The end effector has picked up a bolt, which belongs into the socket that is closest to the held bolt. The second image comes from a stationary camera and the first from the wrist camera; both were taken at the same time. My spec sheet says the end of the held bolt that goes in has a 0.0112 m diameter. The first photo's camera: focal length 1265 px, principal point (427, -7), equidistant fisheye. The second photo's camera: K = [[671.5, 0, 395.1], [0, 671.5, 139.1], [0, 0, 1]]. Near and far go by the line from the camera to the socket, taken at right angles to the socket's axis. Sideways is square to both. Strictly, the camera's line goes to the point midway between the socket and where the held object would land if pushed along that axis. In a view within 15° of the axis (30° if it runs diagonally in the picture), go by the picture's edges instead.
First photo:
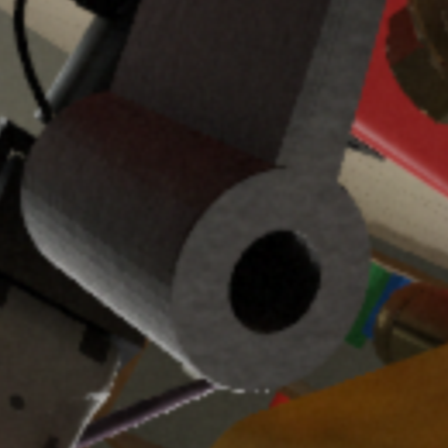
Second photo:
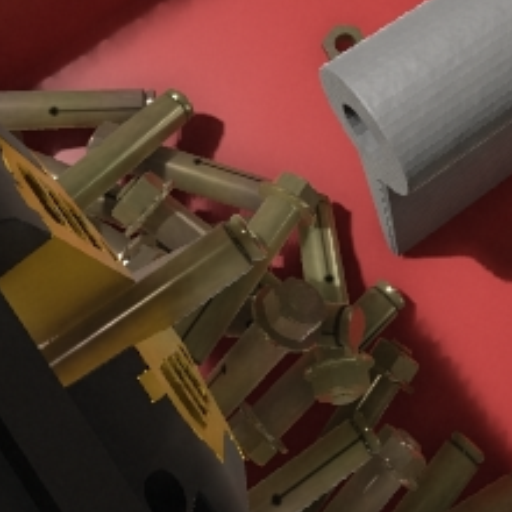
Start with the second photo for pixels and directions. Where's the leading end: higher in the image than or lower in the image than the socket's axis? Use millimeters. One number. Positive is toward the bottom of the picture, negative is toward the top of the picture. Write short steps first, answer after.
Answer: Leading end at (252, 233), socket at (362, 132)
Gap along the axis ≈ 30.9 mm
Pushed straight in, it lands at (373, 152)
Its miss has a component of 21.9 px toward the bottom of the picture
Scale that way ≈ 4.6 px/mm
Offset = 21.9 / 4.6 = 4.8 mm
=> 4.8
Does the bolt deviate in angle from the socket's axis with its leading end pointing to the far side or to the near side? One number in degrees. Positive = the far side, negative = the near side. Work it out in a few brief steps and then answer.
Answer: If it were straight, the bolt would be seen about 91° from end-on
It's seen about 92° from end-on
Its rear end leans 92 - 91 = 1° to the far side, so its leading end points to the near side
=> -1
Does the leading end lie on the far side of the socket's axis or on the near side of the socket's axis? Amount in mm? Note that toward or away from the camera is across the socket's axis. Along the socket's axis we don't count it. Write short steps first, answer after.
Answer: The second photo: leading end at (252, 233), socket at (362, 132)
The first photo: leading end at (406, 325), socket at (276, 282)
Let g be the gap along the axis, d the offset away from the second photo's camera, and s the offset downward in the second photo
s ≈ 4.8 mm
In the second photo it looks 30.7 mm out along the axis: 0.98 g + 0.2 d = 30.7
In the first photo it looks -3.1 mm across the axis (down is positive): -0.98 d - 0.2 s = -3.1
Solving: g = 30.9 mm, d = 2.2 mm
=> far side, 2.2 mm
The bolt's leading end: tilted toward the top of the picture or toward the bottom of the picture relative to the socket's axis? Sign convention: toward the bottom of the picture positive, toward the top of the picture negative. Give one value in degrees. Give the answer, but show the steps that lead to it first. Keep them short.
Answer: Leading end at (252, 233)
30 mm back along its center line: (125, 324)
If it were straight, that would be at (123, 321)
The difference has a component of 3.4 px toward the bottom of the picture
At about 5.04 px/mm, that's 3.4 / 5.04 = 0.7 mm
Its rear end leans asin(0.7 / 30) = 1° that way, so its leading end points toward the top of the picture
=> -1
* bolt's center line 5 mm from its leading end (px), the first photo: (434, 337)
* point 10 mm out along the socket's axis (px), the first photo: (317, 305)
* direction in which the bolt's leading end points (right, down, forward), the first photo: [-0.63, -0.09, 0.77]
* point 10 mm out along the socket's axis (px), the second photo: (324, 158)
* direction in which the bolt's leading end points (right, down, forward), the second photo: [0.80, -0.57, 0.21]
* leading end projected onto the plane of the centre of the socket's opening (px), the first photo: (265, 250)
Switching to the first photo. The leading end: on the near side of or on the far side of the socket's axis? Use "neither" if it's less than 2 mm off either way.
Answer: near side
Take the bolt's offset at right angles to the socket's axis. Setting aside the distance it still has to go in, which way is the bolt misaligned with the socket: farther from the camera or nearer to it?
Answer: Nearer
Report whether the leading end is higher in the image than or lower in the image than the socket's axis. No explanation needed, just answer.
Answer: higher
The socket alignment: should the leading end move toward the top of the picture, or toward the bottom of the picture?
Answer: down
